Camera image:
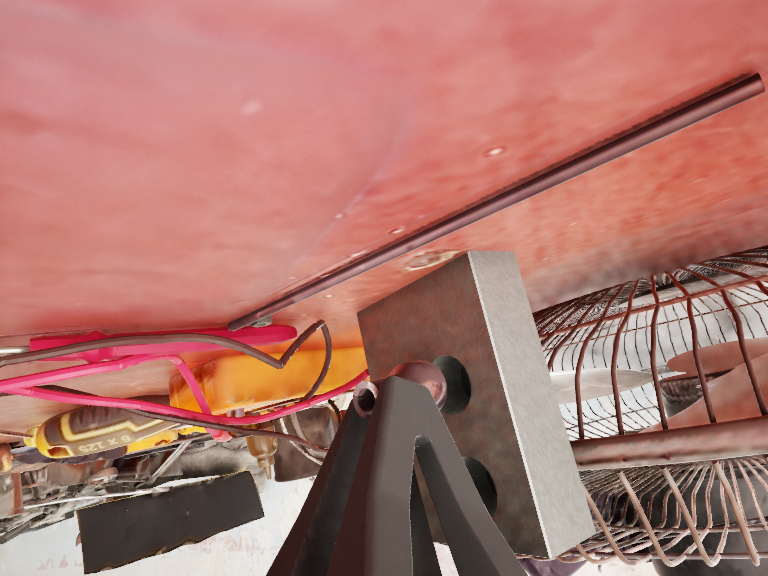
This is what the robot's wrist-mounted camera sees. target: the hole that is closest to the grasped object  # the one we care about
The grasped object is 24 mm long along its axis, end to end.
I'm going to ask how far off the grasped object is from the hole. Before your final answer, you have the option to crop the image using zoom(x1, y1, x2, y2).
zoom(270, 240, 510, 480)
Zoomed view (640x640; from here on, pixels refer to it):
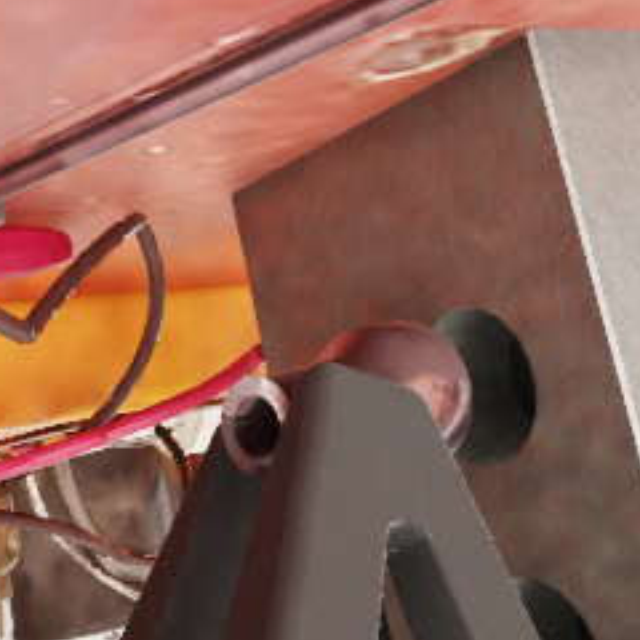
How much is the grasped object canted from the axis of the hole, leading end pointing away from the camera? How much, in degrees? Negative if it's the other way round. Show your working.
If it were straight, the grasped object would be seen about 51° from end-on
It's seen about 40° from end-on
Its back end leans 51 - 40 = 11° toward the camera, so its leading end points away from the camera
Final answer: 11
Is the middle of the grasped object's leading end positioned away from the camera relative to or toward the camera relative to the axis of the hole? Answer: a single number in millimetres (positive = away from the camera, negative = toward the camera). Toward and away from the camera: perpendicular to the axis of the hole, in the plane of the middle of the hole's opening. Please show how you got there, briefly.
Leading end at (420, 392), hole at (475, 387)
Gap along the axis ≈ 9.5 mm
Pushed straight in, it lands at (484, 379)
Its miss has a component of 10.8 px toward the camera
Scale that way ≈ 5.91 px/mm
Offset = 10.8 / 5.91 = 1.8 mm
Final answer: -1.8
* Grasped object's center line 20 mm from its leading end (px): (291, 419)
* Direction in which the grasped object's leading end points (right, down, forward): [0.69, 0.01, 0.72]
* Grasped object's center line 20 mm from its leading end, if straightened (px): (267, 423)
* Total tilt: 11 degrees
